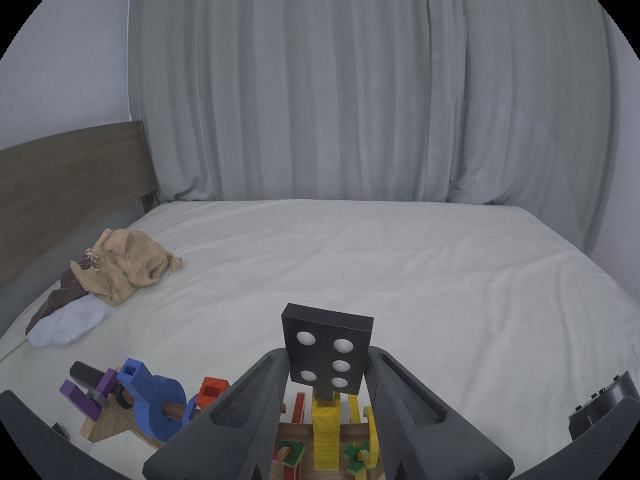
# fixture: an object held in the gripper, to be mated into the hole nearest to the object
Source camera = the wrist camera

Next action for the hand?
Turn the object 14° anticlockwise, as seen from its top. Then guide it straight in.
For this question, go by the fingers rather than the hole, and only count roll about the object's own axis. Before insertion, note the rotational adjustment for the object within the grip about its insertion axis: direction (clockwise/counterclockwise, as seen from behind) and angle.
Counterclockwise, 15°
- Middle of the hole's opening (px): [326, 400]
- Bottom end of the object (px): [325, 398]
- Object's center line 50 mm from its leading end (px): [327, 331]
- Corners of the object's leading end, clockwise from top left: [319, 393], [333, 396], [331, 403], [317, 399]
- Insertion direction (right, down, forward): [0.03, 0.90, 0.44]
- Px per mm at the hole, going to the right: 2.0
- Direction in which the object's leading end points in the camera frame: [0.00, 0.89, 0.45]
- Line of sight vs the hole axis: 28°
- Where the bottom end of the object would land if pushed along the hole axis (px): [325, 401]
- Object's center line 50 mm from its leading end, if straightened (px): [322, 330]
